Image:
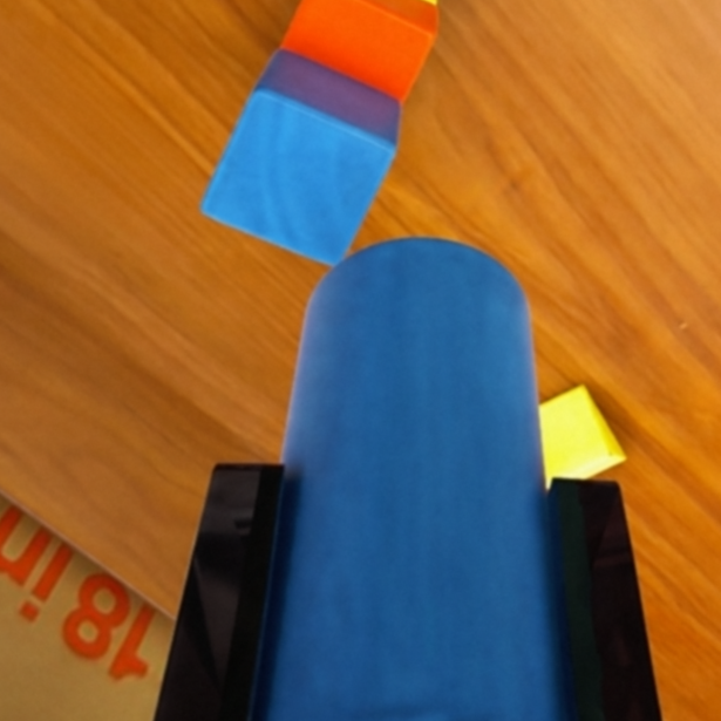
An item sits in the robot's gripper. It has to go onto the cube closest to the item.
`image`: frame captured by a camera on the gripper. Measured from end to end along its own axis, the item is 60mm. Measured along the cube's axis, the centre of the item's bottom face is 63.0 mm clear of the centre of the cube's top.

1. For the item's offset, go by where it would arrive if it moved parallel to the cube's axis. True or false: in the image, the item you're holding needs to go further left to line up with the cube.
True

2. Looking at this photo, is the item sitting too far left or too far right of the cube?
It's sitting too far right.

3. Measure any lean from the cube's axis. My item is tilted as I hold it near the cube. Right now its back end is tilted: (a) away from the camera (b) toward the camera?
a

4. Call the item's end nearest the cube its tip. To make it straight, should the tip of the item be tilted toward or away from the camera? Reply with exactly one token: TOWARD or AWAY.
AWAY

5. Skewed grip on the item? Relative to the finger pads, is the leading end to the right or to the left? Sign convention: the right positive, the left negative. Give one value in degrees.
0

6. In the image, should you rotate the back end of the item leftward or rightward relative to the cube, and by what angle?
Leftward, 2°

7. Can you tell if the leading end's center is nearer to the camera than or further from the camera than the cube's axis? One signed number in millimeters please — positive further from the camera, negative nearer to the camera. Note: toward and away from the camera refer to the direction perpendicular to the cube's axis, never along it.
-11

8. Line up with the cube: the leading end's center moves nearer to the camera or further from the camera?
further
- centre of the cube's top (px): [297, 182]
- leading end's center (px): [418, 321]
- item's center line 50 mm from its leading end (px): [406, 703]
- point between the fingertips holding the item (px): [411, 522]
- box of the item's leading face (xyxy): [305, 233, 529, 398]
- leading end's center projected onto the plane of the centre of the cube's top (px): [424, 153]
